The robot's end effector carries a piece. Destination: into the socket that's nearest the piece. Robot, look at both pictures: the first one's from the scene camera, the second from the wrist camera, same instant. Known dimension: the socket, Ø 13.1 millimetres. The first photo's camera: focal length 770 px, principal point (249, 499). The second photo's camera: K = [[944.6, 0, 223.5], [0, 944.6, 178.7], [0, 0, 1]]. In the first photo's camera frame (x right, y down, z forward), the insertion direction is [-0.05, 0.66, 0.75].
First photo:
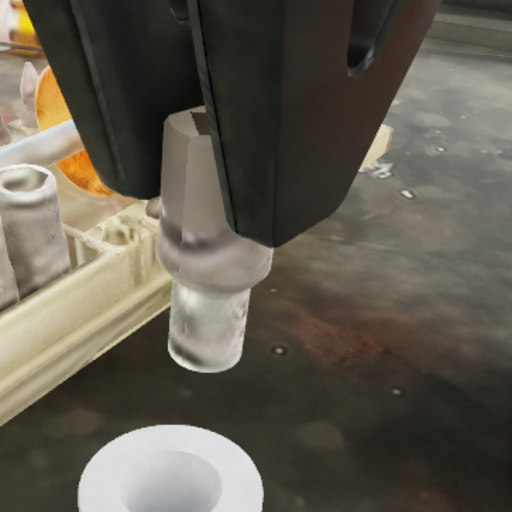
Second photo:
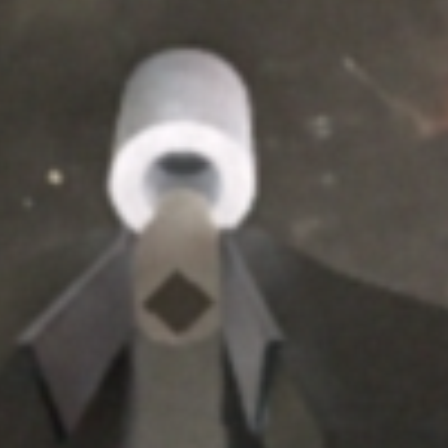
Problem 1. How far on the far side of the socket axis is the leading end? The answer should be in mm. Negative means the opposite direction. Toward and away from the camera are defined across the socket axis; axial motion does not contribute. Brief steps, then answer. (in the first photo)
The first photo: leading end at (204, 353), socket at (171, 486)
The second photo: leading end at (182, 214), socket at (181, 186)
Let g be the gap along the axis, d the offset away from the first photo's camera, and s the offset to the right in the first photo
s ≈ 4.2 mm
In the first photo it looks 15.3 mm out along the axis: 0.67 g + 0.74 d - 0.02 s = 15.3
In the second photo it looks 4.0 mm out along the axis: 0.51 g - 0.64 d - 0.57 s = 4.0
Solving: g = 18.1 mm, d = 4.4 mm
Answer: 4.4
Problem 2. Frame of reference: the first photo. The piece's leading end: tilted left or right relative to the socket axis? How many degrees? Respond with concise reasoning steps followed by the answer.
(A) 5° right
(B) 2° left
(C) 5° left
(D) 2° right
Leading end at (204, 353)
10 mm back along its center line: (212, 273)
If it were straight, that would be at (205, 277)
The difference has a component of 7.7 px right
At about 9.44 px/mm, that's 7.7 / 9.44 = 0.8 mm
Its tail end leans asin(0.8 / 10) = 5° that way, so its leading end points left
Answer: C
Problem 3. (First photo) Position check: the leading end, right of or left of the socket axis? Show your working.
Leading end at (204, 353), socket at (171, 486)
Gap along the axis ≈ 18.1 mm
Pushed straight in, it lands at (203, 462)
Its miss has a component of 32.1 px right
Scale that way ≈ 7.67 px/mm
Offset = 32.1 / 7.67 = 4.2 mm
Answer: right
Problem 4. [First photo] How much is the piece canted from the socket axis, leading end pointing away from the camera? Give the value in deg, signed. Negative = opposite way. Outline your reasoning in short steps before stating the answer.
If it were straight, the piece would be seen about 52° from end-on
It's seen about 58° from end-on
Its tail end leans 58 - 52 = 6° away from the camera, so its leading end points toward the camera
Answer: -6
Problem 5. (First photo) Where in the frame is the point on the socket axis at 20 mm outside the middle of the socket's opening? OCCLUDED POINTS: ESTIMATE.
(167, 363)
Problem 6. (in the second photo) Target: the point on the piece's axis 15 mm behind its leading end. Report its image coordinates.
(180, 263)
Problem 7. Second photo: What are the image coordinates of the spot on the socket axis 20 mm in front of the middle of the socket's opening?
(178, 256)
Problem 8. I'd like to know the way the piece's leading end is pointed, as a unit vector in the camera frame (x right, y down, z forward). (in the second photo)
[-0.02, -0.39, 0.92]
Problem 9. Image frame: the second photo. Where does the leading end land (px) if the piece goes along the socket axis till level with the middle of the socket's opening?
(184, 153)
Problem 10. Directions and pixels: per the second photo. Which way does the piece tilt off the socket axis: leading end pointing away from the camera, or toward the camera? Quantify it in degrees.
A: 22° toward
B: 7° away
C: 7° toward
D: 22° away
B
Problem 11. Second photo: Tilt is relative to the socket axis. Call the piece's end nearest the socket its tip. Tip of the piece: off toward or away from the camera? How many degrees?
Away, 7°
